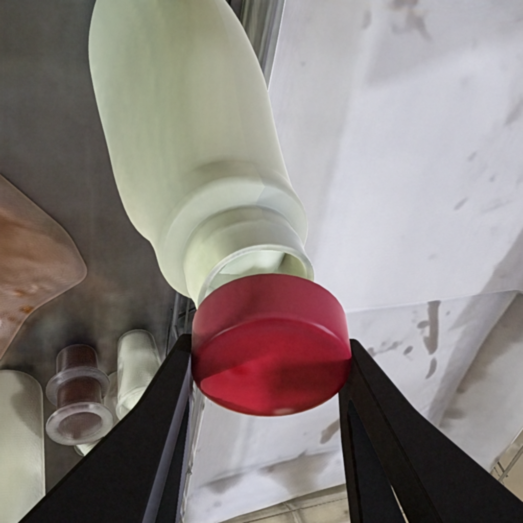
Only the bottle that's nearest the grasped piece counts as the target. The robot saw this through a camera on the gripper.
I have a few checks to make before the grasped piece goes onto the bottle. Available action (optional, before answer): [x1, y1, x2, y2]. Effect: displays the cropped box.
[130, 210, 380, 460]
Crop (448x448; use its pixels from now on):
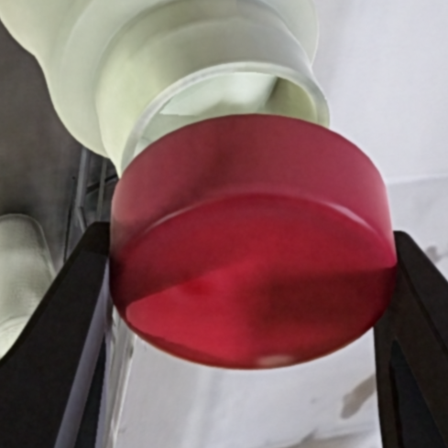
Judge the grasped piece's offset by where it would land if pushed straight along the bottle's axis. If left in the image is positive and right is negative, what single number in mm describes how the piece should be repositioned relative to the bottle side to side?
-1 mm
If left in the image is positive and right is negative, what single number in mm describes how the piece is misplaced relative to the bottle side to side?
+1 mm
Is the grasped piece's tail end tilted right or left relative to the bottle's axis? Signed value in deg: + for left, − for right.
16
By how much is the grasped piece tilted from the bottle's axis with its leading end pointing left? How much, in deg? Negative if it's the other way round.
-16
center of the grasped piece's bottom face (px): (250, 213)
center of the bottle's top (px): (227, 150)
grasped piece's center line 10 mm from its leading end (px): (252, 269)
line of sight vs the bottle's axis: 46°
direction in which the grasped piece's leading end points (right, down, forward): [-0.02, -0.66, 0.75]
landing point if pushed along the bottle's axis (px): (222, 150)
